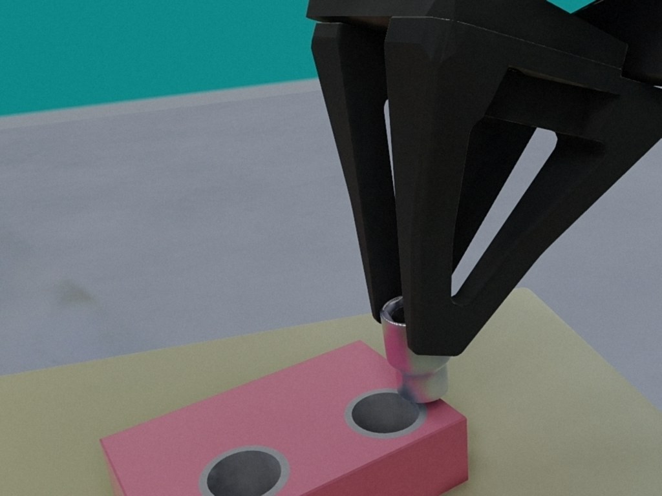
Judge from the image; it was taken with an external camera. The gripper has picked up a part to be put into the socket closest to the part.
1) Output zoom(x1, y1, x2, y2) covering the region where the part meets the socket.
zoom(310, 266, 540, 496)
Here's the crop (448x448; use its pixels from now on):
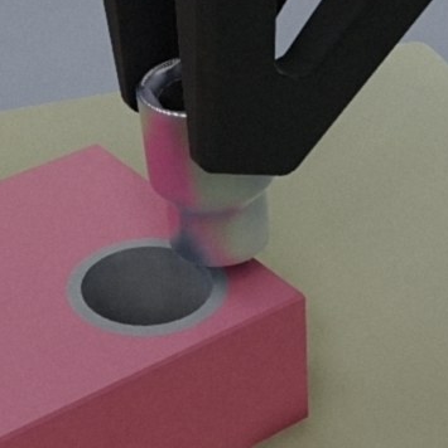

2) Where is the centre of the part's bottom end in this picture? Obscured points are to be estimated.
(219, 235)

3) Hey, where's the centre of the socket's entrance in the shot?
(146, 284)

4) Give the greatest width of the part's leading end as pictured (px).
103 px

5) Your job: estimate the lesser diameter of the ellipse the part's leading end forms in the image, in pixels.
61 px

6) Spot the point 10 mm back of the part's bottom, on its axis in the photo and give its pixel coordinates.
(212, 175)

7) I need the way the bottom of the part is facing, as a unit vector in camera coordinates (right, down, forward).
[0.15, 0.90, 0.40]

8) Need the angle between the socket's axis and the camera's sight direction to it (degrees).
54.2°

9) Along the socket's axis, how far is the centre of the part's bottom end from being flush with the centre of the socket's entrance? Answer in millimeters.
3.6 mm

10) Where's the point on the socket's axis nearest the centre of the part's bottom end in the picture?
(144, 262)

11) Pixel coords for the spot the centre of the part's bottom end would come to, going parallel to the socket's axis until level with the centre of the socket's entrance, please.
(221, 257)

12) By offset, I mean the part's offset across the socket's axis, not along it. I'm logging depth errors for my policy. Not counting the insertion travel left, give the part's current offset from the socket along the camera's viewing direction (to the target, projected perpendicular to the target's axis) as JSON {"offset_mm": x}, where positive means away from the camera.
{"offset_mm": 5.5}

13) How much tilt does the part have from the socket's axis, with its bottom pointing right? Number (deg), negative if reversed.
3.3

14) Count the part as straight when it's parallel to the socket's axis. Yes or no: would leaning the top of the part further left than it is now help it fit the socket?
no

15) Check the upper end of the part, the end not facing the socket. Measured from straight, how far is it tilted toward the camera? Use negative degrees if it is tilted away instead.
2.0°
